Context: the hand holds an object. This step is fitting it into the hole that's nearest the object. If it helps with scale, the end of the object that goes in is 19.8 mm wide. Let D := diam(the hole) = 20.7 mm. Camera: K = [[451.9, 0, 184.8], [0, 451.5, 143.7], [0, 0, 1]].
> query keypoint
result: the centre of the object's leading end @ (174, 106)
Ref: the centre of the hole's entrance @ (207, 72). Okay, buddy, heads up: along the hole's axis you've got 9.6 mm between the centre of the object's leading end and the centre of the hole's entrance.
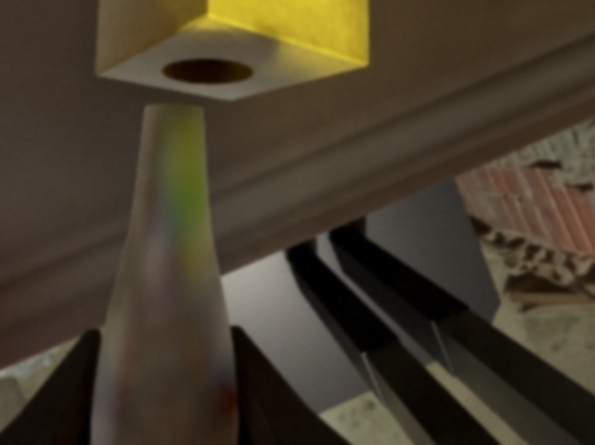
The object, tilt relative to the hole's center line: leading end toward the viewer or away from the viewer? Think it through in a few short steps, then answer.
Leading end at (174, 106)
50 mm back along its center line: (166, 352)
If it were straight, that would be at (165, 361)
The difference has a component of 8.1 px away from the viewer
At about 1.78 px/mm, that's 8.1 / 1.78 = 4.6 mm
Its tail end leans asin(4.6 / 50) = 5° that way, so its leading end points toward the viewer
=> toward

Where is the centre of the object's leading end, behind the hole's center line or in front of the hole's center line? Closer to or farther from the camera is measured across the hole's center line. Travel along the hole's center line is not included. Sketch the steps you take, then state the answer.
Leading end at (174, 106), hole at (207, 72)
Gap along the axis ≈ 9.6 mm
Pushed straight in, it lands at (175, 61)
Its miss has a component of 10.3 px toward the viewer
Scale that way ≈ 1.33 px/mm
Offset = 10.3 / 1.33 = 7.7 mm
=> in front
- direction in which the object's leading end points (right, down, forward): [0.03, -1.00, 0.03]
